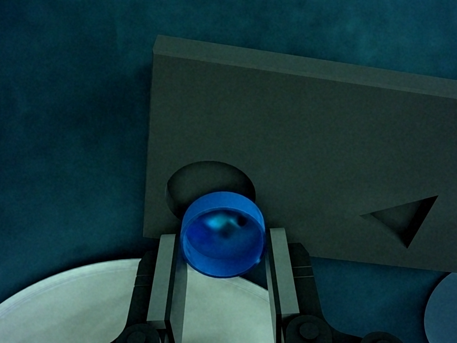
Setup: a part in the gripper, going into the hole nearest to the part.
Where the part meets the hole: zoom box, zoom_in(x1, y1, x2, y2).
zoom_in(110, 113, 340, 343)
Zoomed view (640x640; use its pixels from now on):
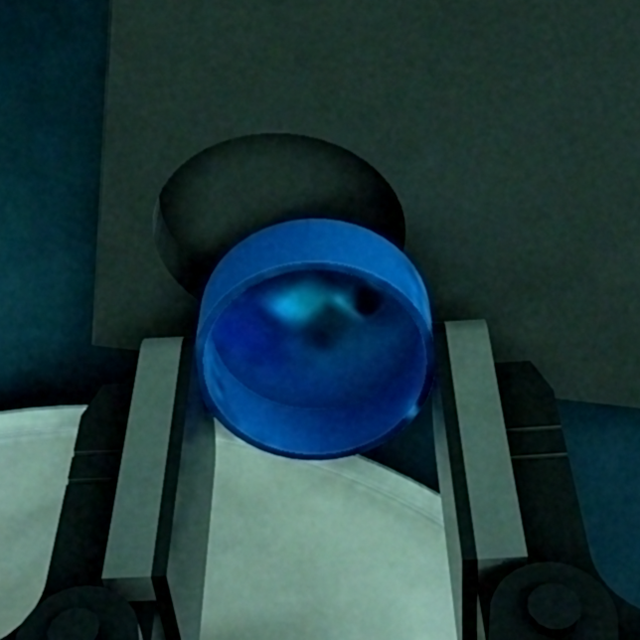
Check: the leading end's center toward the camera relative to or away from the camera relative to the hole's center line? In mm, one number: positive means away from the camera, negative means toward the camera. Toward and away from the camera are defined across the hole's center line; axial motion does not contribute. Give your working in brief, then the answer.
Leading end at (315, 317), hole at (279, 234)
Gap along the axis ≈ 5.2 mm
Pushed straight in, it lands at (316, 290)
Its miss has a component of 54.0 px away from the camera
Scale that way ≈ 5.59 px/mm
Offset = 54.0 / 5.59 = 9.7 mm
Answer: 9.7
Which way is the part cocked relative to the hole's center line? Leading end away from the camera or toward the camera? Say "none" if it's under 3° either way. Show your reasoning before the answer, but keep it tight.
If it were straight, the part would be seen about 45° from end-on
It's seen about 33° from end-on
Its rear end leans 45 - 33 = 12° toward the camera, so its leading end points away from the camera
Answer: Away
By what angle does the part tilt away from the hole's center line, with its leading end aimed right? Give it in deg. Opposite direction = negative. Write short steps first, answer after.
Leading end at (315, 317)
10 mm back along its center line: (315, 362)
If it were straight, that would be at (313, 374)
The difference has a component of 0.9 px right
At about 8.03 px/mm, that's 0.9 / 8.03 = 0.1 mm
Its rear end leans asin(0.1 / 10) = 1° that way, so its leading end points left
Answer: -1
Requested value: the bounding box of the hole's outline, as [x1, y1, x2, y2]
[152, 133, 404, 323]
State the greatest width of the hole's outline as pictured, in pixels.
253 px
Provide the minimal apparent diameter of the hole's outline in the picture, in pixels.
190 px
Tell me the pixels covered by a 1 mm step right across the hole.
7.7
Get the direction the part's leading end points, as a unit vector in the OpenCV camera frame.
[-0.01, -0.44, 0.90]
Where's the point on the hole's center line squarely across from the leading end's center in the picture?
(277, 261)
